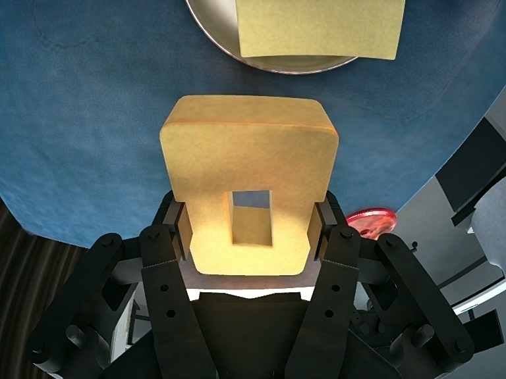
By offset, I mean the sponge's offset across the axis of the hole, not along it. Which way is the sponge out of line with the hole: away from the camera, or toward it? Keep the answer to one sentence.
It is out of line toward the camera.
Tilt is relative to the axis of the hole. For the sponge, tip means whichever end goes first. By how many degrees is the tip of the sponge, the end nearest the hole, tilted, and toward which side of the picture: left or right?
5° to the left
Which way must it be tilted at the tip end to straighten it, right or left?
right
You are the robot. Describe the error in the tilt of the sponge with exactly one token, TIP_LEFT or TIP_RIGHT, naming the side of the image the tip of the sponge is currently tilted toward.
TIP_LEFT
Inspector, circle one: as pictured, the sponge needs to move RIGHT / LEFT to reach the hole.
Right
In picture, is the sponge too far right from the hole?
No
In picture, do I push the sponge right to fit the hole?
Yes
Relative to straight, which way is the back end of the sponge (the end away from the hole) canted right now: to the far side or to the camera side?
Far side
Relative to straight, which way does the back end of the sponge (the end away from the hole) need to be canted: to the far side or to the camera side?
Camera side
